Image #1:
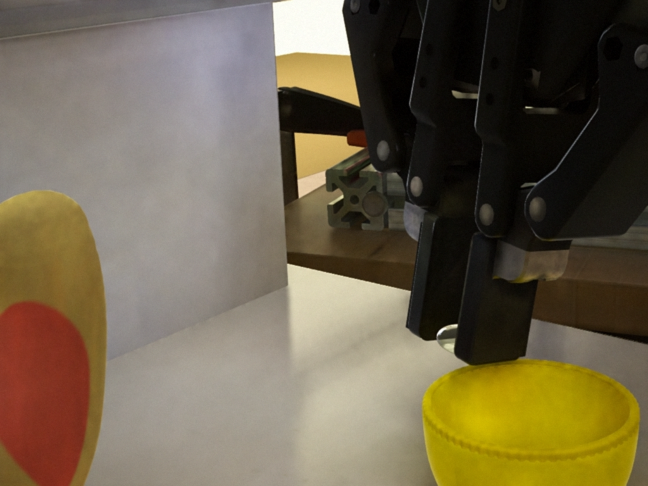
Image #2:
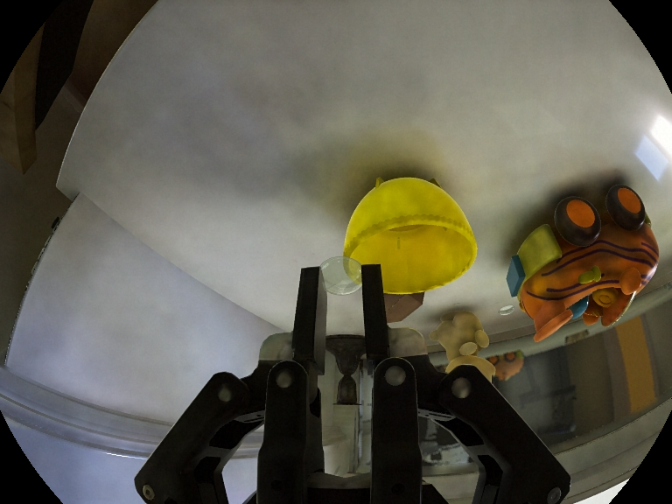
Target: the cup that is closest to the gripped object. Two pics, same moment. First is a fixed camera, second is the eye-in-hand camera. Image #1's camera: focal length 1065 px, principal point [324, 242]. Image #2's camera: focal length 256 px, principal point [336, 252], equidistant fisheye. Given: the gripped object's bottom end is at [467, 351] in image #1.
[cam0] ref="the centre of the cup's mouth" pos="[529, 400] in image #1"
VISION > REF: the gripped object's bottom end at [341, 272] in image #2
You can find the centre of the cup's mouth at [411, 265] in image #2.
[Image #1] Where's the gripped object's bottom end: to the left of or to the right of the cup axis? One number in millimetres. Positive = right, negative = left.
-17.2

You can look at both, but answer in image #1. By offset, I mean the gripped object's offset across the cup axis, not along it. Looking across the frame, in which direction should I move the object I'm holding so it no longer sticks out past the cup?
To the right.

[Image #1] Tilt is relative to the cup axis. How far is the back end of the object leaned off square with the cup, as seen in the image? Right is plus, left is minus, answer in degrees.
14°
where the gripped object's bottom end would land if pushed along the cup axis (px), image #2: [341, 264]
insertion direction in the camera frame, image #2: [0.05, -0.83, 0.56]
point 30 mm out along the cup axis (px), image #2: [418, 335]
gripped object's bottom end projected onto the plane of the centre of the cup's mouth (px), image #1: [467, 363]
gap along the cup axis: 3.7 mm
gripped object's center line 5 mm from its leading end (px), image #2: [341, 281]
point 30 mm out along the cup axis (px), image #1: [530, 297]

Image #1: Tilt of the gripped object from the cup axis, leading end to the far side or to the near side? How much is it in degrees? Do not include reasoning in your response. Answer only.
near side, 8 degrees

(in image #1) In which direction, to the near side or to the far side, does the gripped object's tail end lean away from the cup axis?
far side

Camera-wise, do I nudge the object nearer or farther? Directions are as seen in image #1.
nearer

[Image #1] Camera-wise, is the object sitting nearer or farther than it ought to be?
farther
